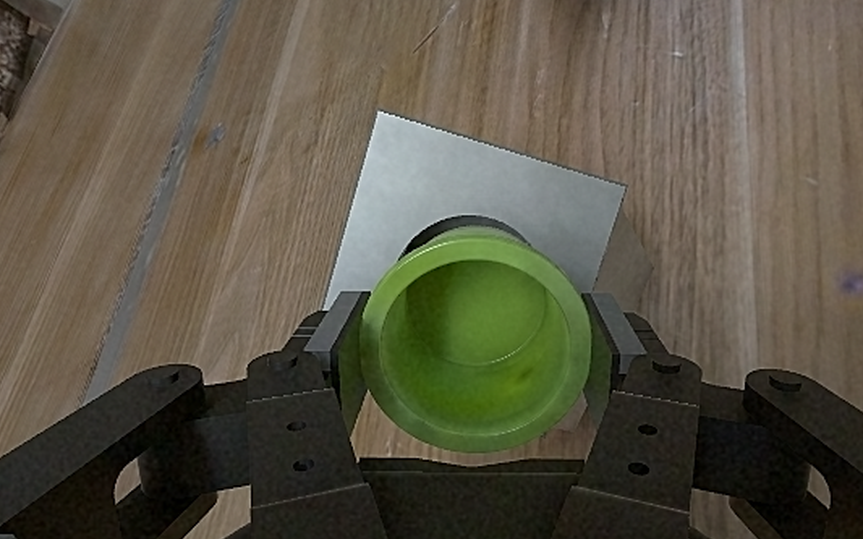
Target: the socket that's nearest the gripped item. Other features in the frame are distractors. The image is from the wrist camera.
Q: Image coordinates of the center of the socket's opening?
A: [469, 293]
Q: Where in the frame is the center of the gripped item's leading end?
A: [476, 297]
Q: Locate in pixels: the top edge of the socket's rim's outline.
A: [469, 215]
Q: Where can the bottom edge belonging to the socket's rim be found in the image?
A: [469, 369]
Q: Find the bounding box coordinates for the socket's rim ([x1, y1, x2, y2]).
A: [391, 215, 546, 369]
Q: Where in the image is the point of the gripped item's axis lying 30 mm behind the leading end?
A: [475, 342]
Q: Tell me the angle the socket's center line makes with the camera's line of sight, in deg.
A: 10 degrees
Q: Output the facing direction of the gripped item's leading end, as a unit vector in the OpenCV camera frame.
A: [0.00, -0.28, 0.96]
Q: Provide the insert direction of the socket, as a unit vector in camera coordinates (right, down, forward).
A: [-0.02, -0.12, 0.99]
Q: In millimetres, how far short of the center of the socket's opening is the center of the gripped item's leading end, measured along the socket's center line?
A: Unclear when looking along the axis: about 0 to 10 mm. A side view would settle it.
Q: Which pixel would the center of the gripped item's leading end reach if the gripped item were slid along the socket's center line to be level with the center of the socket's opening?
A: [475, 293]
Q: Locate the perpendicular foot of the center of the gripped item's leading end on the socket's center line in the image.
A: [469, 297]
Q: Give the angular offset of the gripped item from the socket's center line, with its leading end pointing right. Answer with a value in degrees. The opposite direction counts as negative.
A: 1
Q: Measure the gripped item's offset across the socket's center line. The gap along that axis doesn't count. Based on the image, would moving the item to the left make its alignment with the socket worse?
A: No
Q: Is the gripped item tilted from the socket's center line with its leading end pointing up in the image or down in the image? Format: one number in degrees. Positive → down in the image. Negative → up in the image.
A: -9
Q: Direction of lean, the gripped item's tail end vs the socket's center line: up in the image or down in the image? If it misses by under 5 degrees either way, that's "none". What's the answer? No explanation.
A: Down
